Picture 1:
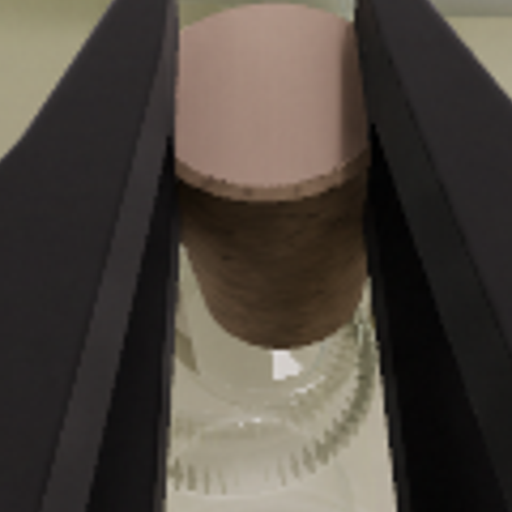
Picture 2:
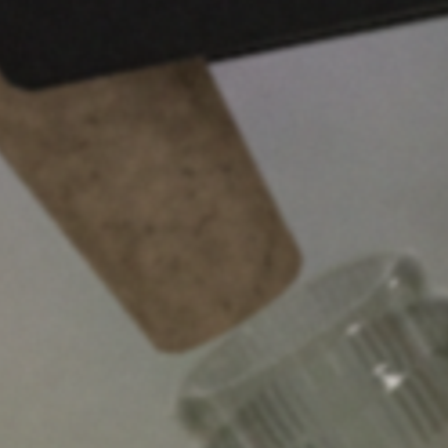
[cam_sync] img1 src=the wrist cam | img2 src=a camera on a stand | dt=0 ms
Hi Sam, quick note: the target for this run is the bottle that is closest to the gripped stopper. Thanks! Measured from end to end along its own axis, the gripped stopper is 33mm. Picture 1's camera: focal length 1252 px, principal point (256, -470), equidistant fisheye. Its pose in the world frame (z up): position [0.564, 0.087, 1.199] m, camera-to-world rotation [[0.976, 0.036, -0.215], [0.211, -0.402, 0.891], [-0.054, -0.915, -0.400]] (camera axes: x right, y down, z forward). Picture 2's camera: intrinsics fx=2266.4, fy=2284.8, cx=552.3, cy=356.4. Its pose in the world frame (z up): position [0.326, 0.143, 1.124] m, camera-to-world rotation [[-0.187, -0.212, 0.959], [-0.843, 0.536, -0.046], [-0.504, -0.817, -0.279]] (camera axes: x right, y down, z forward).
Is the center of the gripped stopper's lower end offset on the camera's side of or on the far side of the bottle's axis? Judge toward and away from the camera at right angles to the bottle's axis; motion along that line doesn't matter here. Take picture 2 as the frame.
Far side

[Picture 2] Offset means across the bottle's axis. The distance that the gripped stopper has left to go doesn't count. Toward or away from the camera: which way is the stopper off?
Away from the camera

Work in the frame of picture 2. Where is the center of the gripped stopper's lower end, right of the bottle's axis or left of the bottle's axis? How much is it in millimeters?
3.7 mm left

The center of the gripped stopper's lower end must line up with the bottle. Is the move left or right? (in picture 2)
Right
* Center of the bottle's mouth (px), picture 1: (224, 320)
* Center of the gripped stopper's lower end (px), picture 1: (283, 286)
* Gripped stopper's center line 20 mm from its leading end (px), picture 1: (275, 179)
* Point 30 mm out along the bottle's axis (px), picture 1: (199, 153)
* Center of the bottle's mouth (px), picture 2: (287, 321)
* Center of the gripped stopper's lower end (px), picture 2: (234, 310)
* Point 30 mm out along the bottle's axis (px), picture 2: (112, 51)
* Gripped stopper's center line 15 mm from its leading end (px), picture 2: (150, 179)
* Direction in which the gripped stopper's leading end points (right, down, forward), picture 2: [0.50, 0.82, 0.28]
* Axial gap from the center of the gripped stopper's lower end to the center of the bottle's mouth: 2.6 mm
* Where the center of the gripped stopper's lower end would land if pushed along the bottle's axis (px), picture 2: (248, 331)
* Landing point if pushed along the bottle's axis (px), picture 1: (284, 298)
